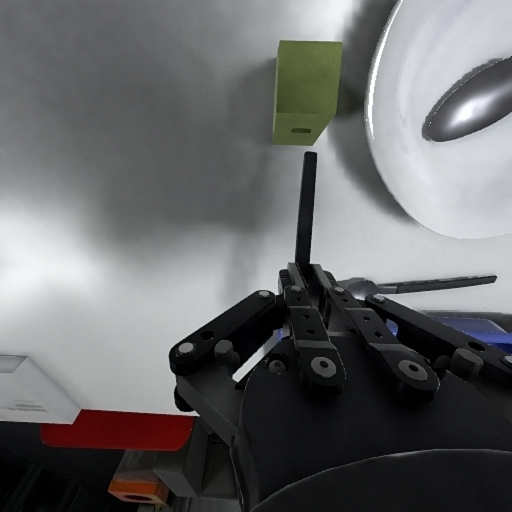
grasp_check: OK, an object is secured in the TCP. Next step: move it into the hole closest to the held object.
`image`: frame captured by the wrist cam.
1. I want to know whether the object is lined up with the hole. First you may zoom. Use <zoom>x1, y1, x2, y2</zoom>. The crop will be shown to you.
<zoom>260, 100, 360, 200</zoom>
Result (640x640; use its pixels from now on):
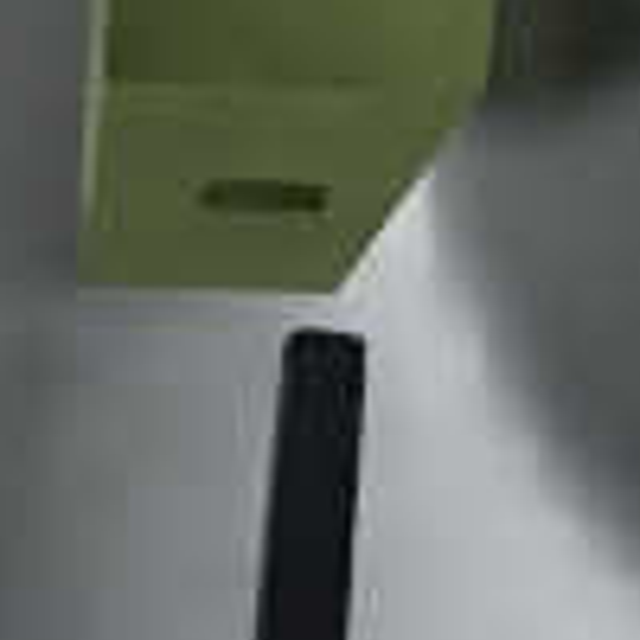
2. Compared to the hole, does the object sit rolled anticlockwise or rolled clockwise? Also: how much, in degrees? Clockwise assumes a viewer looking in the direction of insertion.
Can't tell exactly from this view: probably between 42 degrees clockwise and 8 degrees clockwise. A closer look or another angle would help.
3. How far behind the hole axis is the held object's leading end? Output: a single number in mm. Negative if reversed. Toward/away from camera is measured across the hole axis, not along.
3.5
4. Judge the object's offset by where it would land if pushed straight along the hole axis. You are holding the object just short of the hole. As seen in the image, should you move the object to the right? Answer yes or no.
No
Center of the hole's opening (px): (264, 196)
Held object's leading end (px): (327, 330)
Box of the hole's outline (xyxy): [195, 181, 334, 211]
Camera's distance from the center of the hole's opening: 16.8 cm
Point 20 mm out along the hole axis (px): (249, 406)
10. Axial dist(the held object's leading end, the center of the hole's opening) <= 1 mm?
No
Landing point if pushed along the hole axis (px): (336, 206)
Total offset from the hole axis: 8.1 mm
